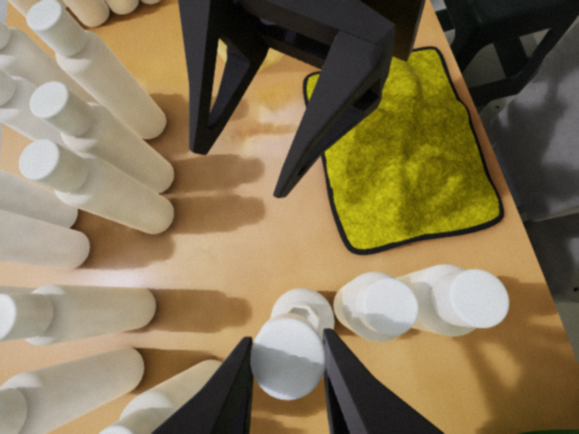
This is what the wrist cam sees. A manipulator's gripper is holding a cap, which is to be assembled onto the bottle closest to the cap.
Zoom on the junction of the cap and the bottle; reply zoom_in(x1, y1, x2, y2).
zoom_in(230, 260, 370, 400)
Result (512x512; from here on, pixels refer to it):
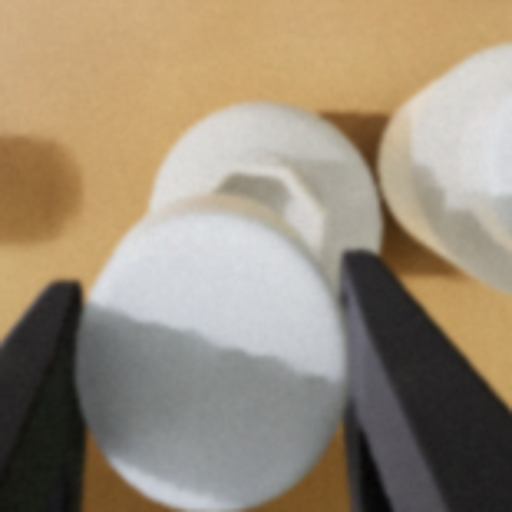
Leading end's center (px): [213, 316]
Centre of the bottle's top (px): [249, 238]
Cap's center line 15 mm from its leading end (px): [213, 343]
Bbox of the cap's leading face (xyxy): [96, 193, 330, 445]

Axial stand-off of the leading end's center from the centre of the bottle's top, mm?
Can't tell exactly when looking along the axis: probably 17 to 33 mm. A look from the side would help.
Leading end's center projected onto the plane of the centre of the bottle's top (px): [233, 283]
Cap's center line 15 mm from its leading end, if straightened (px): [197, 342]

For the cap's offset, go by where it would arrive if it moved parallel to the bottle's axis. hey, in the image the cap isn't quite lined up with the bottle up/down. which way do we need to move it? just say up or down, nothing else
up

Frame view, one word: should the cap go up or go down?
up

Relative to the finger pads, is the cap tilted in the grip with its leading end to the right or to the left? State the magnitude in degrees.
0°

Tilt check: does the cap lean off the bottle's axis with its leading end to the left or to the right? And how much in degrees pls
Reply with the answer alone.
6° left

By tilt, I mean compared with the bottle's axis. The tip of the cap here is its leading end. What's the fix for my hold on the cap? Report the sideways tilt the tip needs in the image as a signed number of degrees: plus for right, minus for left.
6°
